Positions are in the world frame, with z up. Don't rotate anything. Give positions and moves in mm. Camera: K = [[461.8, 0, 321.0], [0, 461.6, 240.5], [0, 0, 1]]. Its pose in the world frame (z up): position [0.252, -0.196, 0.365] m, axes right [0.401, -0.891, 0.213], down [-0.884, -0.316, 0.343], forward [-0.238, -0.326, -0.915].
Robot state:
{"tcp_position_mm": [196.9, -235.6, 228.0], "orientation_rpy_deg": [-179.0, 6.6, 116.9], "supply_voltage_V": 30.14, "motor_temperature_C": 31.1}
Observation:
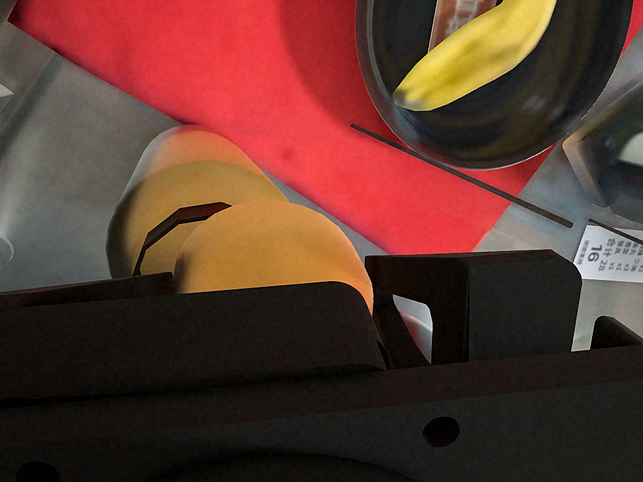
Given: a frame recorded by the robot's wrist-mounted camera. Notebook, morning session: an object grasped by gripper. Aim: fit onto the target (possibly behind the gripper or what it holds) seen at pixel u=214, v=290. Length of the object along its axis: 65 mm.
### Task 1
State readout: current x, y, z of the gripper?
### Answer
[196.9, -235.6, 228.0]

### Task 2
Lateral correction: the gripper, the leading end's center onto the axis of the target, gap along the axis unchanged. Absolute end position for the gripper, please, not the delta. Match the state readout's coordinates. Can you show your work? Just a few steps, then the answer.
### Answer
Now at [196.9, -235.6, 228.0]
Move by [-12.2, 14.8, 0.0]
x: 196.9 - 12.2 = 184.7
y: -235.6 + 14.8 = -220.8
z: 228.0 + 0.0 = 228.0
So: [184.7, -220.8, 228.0]

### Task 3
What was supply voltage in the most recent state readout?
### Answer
30.14 V
